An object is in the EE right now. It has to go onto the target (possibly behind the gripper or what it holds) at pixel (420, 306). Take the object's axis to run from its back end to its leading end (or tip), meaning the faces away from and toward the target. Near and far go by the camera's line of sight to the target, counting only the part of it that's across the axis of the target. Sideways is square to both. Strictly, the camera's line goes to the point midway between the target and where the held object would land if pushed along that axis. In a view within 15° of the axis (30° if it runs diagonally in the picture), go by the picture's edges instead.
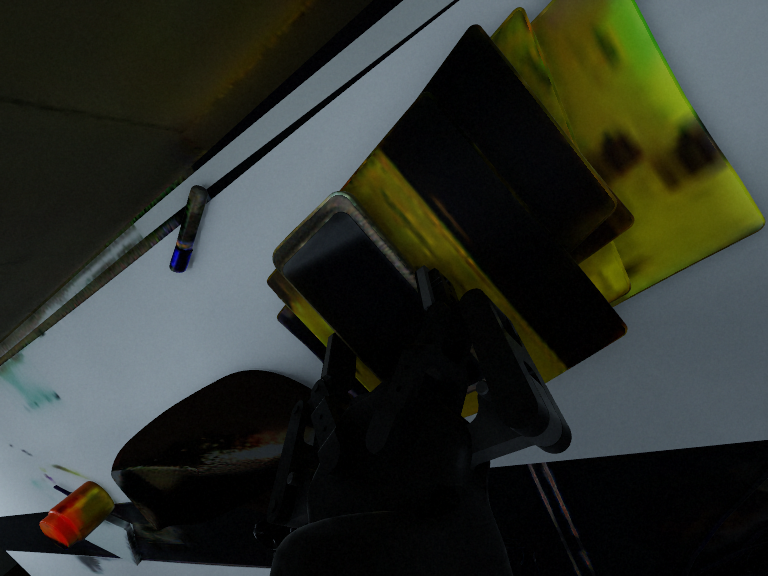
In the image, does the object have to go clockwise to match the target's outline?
No.
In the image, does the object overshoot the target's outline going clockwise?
Yes.
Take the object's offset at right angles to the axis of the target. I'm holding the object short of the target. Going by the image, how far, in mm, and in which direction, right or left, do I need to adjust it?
21.0 mm, right
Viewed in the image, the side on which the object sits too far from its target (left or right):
Left
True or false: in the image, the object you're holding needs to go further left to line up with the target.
False
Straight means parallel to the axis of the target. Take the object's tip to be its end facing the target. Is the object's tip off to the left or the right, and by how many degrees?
The left, 3°
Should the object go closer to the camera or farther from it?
Closer
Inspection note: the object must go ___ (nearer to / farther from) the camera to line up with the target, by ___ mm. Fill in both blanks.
Nearer to, 12.7 mm
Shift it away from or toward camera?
Toward
